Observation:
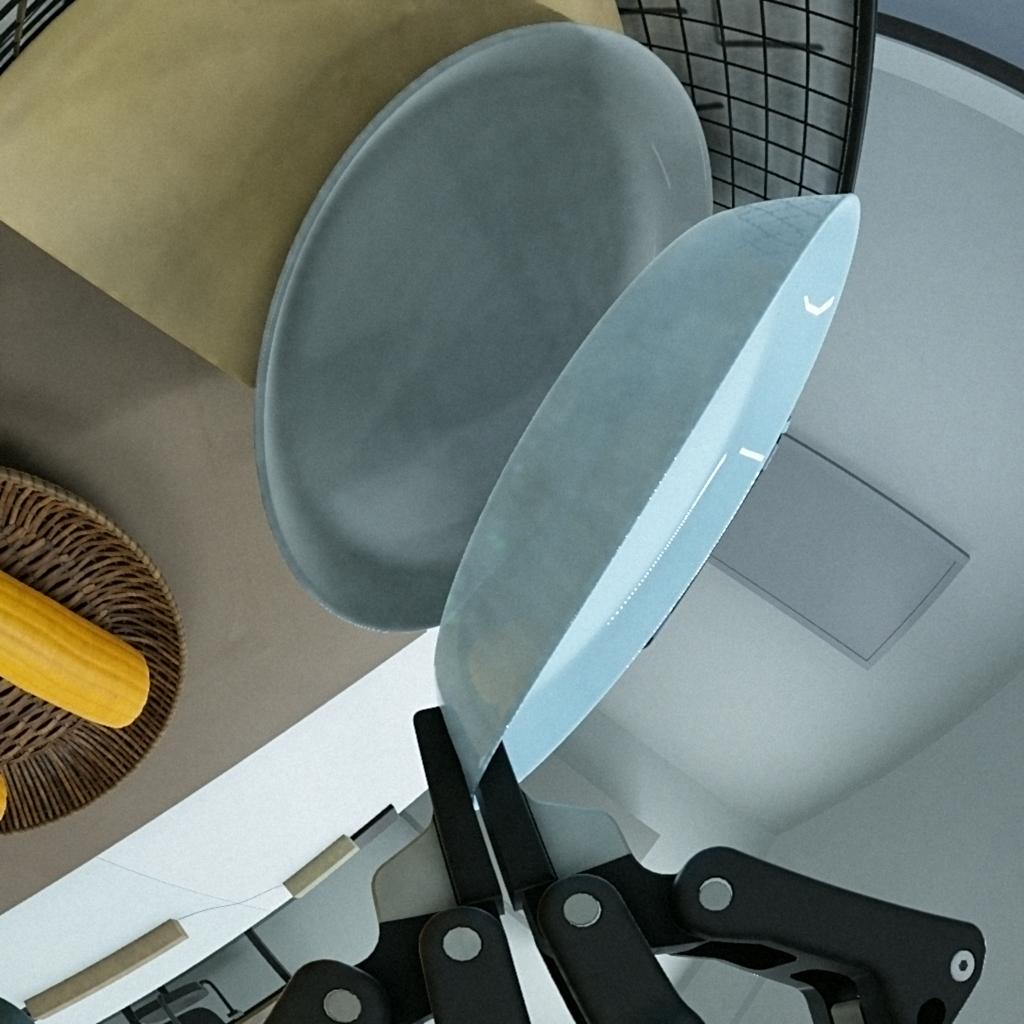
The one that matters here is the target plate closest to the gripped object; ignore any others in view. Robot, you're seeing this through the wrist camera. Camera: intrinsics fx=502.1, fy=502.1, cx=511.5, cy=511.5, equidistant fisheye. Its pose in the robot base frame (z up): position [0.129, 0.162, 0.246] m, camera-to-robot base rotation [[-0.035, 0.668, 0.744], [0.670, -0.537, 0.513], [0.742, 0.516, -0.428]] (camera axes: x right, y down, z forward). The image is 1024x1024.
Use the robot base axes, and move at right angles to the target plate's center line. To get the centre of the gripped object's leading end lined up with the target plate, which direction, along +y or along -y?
+y

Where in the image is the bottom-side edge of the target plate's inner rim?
(435, 624)

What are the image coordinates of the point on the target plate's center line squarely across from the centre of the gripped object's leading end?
(667, 417)

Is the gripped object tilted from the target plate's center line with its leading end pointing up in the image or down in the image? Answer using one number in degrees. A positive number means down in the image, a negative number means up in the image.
-1

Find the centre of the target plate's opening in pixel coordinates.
(570, 368)

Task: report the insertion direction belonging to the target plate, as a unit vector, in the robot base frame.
[0.00, 0.00, -1.00]

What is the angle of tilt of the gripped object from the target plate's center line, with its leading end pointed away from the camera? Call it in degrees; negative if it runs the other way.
-1

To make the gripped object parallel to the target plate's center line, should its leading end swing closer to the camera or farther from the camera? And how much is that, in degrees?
1° farther

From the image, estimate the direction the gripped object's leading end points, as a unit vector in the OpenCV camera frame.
[-0.74, -0.53, 0.40]

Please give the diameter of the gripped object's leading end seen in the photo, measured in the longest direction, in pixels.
583

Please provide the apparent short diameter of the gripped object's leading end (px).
174

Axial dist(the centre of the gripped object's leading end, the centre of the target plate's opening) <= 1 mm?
No

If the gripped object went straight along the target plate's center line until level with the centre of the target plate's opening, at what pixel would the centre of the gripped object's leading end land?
(554, 436)

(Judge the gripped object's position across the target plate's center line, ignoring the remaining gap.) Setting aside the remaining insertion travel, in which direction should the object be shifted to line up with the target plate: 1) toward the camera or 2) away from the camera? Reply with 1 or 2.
1

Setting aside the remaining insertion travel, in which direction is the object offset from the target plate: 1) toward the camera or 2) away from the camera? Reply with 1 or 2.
2

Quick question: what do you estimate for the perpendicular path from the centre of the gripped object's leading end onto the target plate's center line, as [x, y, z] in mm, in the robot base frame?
[-22.6, 4.4, 0.0]

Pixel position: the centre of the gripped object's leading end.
(640, 487)

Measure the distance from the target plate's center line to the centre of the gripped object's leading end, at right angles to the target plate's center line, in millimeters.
23.0
